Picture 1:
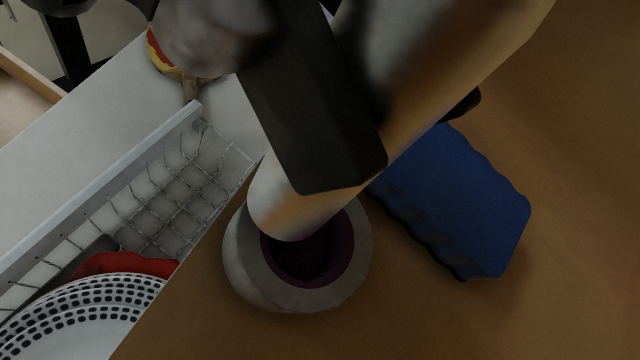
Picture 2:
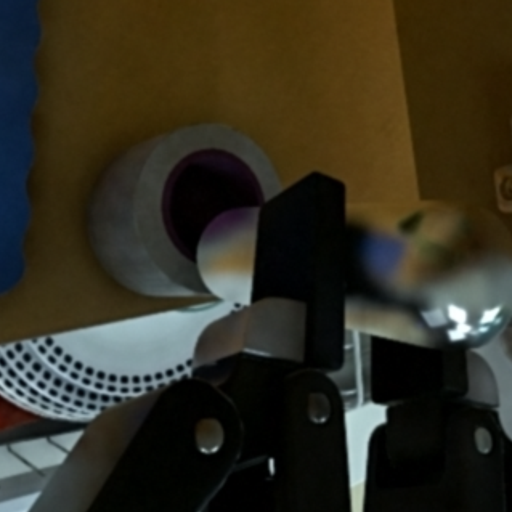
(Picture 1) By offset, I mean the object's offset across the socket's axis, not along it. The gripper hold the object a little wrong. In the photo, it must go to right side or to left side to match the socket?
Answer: Right side
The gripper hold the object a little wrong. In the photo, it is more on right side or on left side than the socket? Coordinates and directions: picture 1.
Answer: Left side
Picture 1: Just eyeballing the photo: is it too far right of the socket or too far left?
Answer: It's too far left.
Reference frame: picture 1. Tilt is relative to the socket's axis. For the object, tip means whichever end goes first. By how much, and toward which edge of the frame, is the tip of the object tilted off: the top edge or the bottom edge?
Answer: 9° toward the bottom edge
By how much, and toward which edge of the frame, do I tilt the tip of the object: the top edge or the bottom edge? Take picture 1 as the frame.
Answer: 9° toward the top edge
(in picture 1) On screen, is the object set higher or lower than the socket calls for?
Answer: higher
